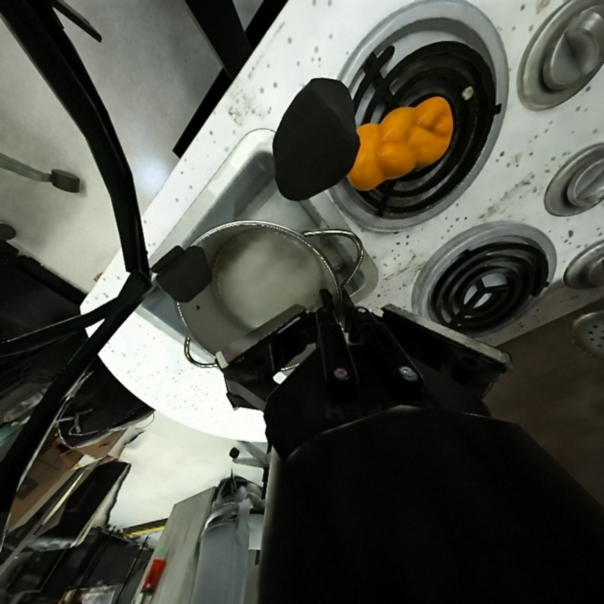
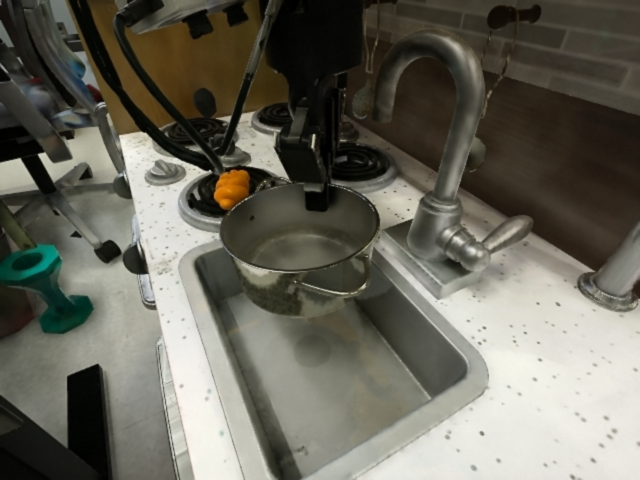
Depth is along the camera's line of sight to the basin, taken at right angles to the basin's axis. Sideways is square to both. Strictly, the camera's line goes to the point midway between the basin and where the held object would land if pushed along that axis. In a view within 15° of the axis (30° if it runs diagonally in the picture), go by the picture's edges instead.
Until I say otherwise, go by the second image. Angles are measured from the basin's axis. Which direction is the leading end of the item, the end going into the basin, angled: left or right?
right

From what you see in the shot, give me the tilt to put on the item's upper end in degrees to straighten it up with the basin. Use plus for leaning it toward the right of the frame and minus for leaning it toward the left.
2.6°

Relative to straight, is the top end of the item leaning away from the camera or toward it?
It leans 2.8 degrees away from the camera.

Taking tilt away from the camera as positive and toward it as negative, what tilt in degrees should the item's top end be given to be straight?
-2.8°

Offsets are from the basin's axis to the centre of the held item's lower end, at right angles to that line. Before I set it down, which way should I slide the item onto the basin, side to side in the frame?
Right

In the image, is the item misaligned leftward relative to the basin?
Yes

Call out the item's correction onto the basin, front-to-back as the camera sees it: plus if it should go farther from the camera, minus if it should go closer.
-31.5 mm
